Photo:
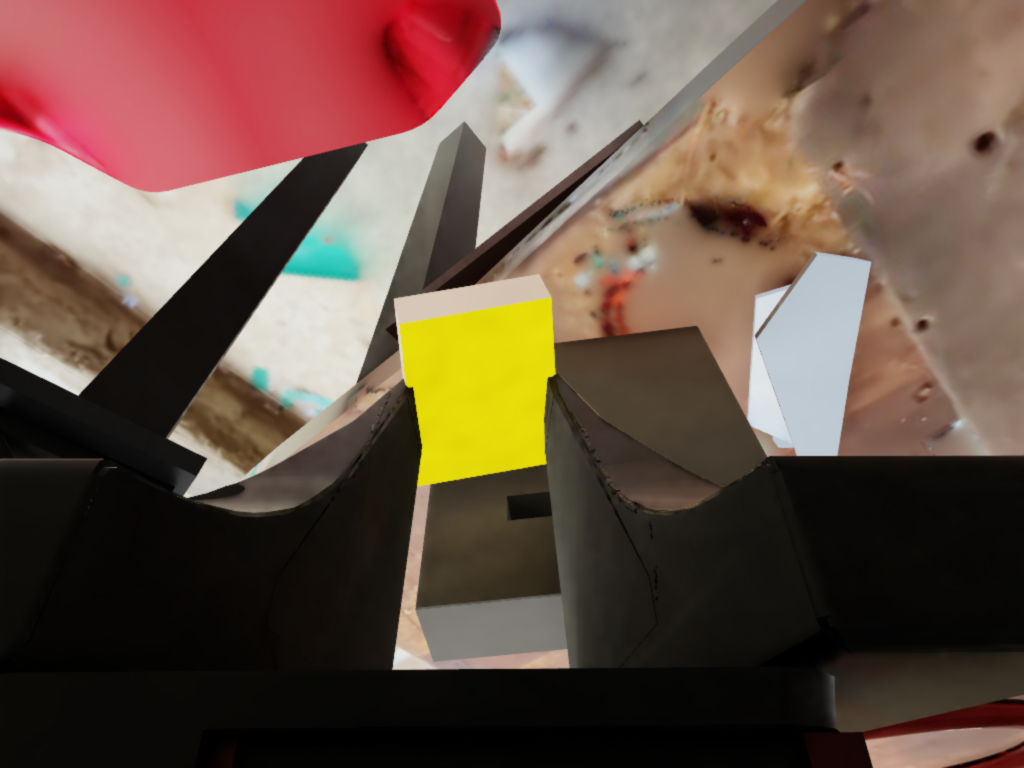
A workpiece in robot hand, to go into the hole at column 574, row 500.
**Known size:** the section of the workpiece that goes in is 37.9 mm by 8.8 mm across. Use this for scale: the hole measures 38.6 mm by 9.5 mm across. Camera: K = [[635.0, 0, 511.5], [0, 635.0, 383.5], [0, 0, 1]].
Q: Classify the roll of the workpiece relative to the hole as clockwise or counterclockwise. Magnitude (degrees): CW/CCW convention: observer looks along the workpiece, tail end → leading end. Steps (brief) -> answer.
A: Across its leading end, its midline runs from [414, 473] to [555, 449]
Matched to the hole, that would run from [413, 460] to [558, 461]
So it's rolled about 13° counterclockwise
So: Counterclockwise, 13°
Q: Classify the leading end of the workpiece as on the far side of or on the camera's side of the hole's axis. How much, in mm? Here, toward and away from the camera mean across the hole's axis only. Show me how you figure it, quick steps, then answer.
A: Leading end at [486, 460], hole at [574, 500]
Gap along the axis ≈ 21.1 mm
Pushed straight in, it lands at [497, 517]
Its miss has a component of 4.7 px towards the camera
Scale that way ≈ 2.6 px/mm
Offset = 4.7 / 2.6 = 1.8 mm
So: Camera's side, 1.8 mm
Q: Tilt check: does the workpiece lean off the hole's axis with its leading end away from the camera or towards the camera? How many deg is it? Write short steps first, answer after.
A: If it were straight, the workpiece would be seen about 49° from end-on
It's seen about 41° from end-on
Its tail end leans 49 - 41 = 8° towards the camera, so its leading end points away from the camera
So: Away, 8°
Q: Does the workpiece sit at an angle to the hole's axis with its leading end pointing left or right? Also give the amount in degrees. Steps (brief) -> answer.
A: Leading end at [486, 460]
50 mm back along its center line: [491, 303]
If it were straight, that would be at [451, 288]
The difference has a component of 38.5 px right
At about 4.71 px/mm, that's 38.5 / 4.71 = 8.2 mm
Its tail end leans asin(8.2 / 50) = 9° that way, so its leading end points left
So: Left, 9°
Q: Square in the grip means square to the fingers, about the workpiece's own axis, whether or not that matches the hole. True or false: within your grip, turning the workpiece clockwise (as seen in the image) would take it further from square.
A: False
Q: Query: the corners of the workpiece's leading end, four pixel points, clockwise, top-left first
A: [411, 460], [550, 437], [560, 461], [417, 486]
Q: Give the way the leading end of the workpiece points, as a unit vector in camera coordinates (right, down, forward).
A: [-0.05, 0.74, 0.67]
